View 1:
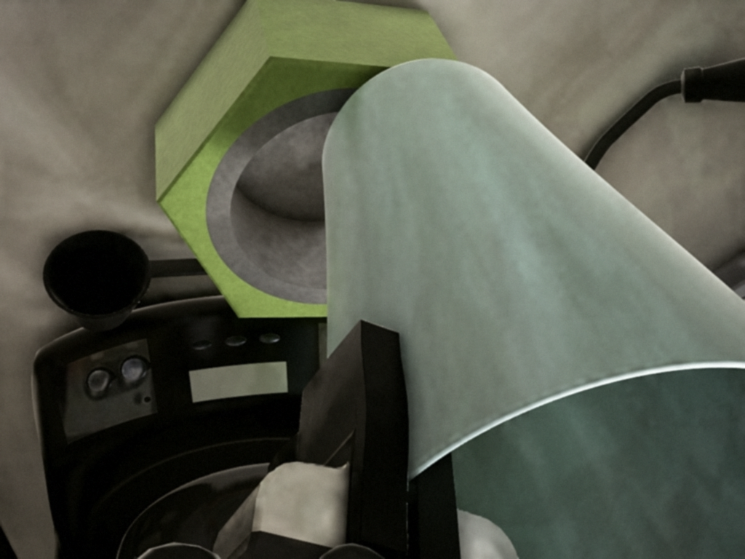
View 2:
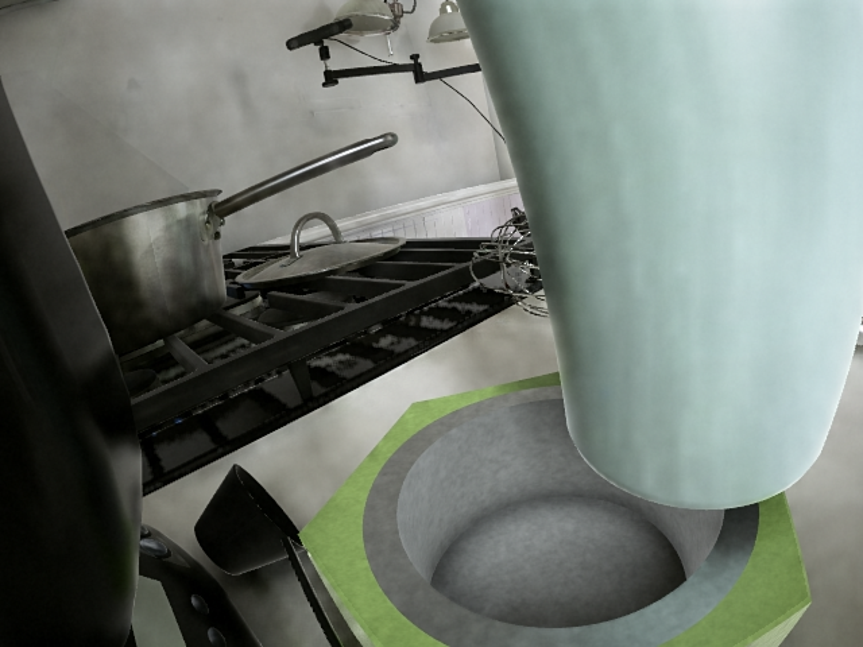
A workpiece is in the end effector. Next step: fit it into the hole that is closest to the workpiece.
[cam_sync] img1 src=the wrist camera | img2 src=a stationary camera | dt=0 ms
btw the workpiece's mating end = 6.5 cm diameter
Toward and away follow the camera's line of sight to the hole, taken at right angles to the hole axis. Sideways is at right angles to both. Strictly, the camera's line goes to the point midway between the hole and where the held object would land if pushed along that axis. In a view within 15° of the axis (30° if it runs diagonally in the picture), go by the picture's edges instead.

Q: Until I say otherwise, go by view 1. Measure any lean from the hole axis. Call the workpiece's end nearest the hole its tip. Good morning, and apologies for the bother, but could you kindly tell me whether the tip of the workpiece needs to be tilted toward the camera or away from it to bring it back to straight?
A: Toward
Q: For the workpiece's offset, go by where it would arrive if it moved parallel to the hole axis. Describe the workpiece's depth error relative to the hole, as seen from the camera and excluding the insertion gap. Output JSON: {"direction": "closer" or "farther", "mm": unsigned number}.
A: {"direction": "closer", "mm": 14.6}
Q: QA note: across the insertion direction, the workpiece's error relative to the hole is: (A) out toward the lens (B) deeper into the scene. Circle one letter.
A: A
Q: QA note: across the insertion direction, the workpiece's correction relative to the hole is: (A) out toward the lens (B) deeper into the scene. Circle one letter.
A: B
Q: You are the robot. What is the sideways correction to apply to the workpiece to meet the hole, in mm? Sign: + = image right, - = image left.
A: -28.3 mm
